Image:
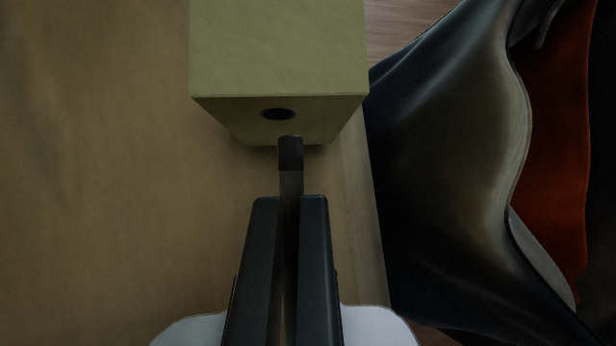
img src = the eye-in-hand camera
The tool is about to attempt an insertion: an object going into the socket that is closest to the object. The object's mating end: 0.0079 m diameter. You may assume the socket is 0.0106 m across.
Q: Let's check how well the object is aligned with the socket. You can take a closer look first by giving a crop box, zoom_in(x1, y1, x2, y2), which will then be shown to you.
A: zoom_in(190, 80, 390, 280)
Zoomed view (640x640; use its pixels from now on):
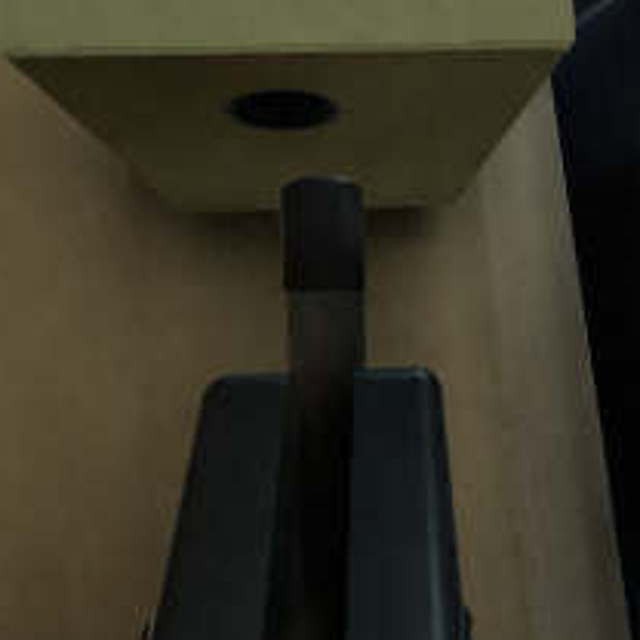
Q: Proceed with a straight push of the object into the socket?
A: Not yet. Swing the object's back end 7.9° closer to the camera, pivoting on its leading end. Shift the object 3.5 mm left and 6.4 mm farther from the camera. Then guide it straight in.
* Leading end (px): [320, 179]
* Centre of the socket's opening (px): [283, 111]
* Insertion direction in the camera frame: [-0.04, -1.00, 0.08]
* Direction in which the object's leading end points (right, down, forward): [-0.03, -1.00, -0.05]
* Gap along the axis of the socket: 9.0 mm
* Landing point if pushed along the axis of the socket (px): [317, 87]
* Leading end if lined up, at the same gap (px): [286, 196]
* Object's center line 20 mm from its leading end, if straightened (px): [328, 393]
